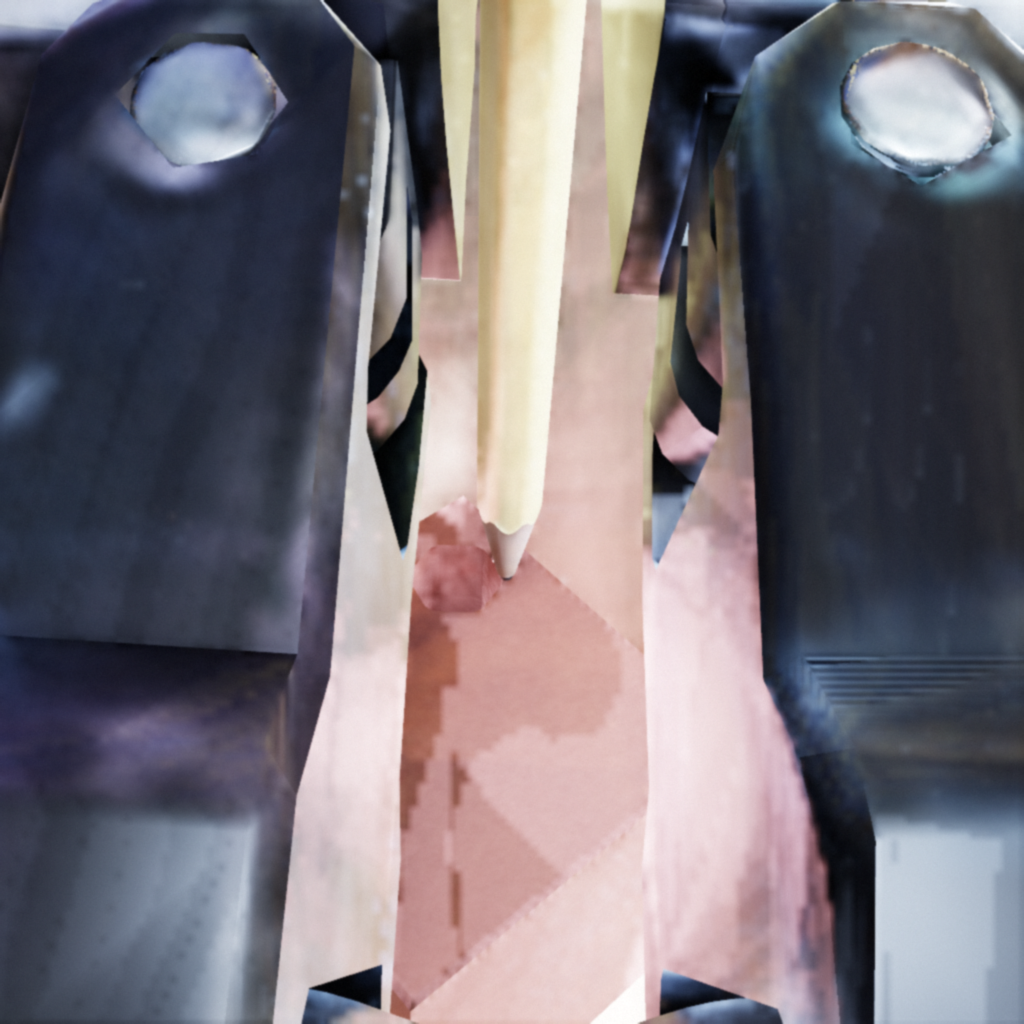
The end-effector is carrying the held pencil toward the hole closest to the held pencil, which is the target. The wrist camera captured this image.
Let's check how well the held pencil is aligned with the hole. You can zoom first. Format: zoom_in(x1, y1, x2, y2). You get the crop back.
zoom_in(360, 420, 650, 710)
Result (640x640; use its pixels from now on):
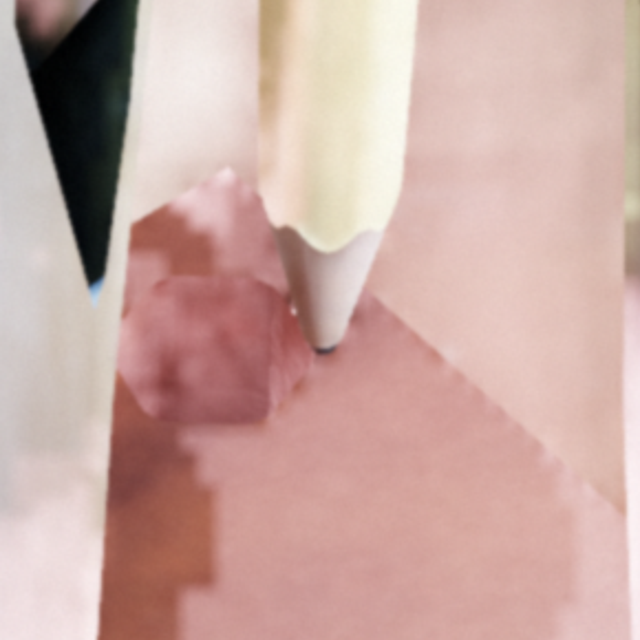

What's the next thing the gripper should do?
Tilt the held pencil's back end 9 degrees away from the viewer, pivoting on its leading end. Move the held pencil 6.4 mm to the left. Then guide it straight in.
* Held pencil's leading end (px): (321,344)
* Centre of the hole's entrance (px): (211,348)
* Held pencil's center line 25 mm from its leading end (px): (334,86)
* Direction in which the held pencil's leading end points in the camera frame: [-0.03, 0.56, 0.83]
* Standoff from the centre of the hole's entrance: 1.0 mm
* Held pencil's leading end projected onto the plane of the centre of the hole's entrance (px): (321,356)
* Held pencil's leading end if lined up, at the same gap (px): (211,336)
